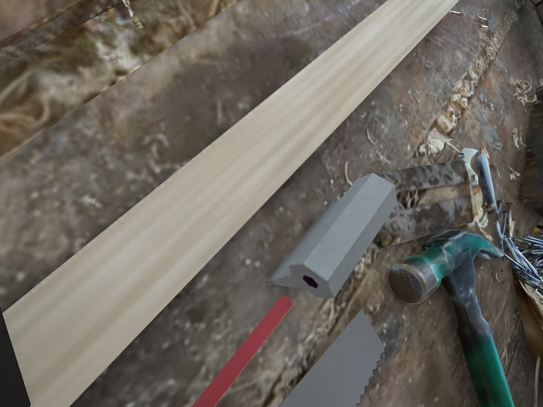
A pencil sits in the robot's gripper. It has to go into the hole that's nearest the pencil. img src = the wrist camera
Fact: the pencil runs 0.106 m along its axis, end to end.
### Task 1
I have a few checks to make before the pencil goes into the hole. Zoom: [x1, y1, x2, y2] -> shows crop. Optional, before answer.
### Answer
[220, 240, 340, 360]
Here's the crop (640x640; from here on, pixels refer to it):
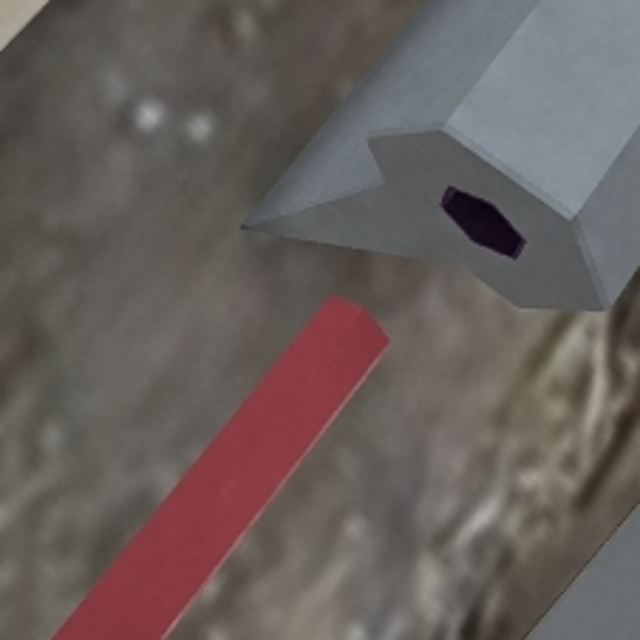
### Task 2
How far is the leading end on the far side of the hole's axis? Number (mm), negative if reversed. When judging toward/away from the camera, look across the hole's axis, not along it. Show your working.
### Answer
Leading end at (356, 326), hole at (482, 223)
Gap along the axis ≈ 11.5 mm
Pushed straight in, it lands at (445, 206)
Its miss has a component of 9.1 px away from the camera
Scale that way ≈ 5.36 px/mm
Offset = 9.1 / 5.36 = 1.7 mm
=> 1.7
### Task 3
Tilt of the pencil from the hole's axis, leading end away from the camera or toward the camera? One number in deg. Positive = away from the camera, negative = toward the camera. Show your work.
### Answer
If it were straight, the pencil would be seen about 71° from end-on
It's seen about 63° from end-on
Its back end leans 71 - 63 = 8° toward the camera, so its leading end points away from the camera
=> 8
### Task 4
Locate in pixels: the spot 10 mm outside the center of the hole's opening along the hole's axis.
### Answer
(404, 329)
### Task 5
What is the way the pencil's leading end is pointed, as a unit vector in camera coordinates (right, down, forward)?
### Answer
[0.59, -0.55, 0.59]
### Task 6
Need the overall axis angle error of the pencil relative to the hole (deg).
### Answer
8°
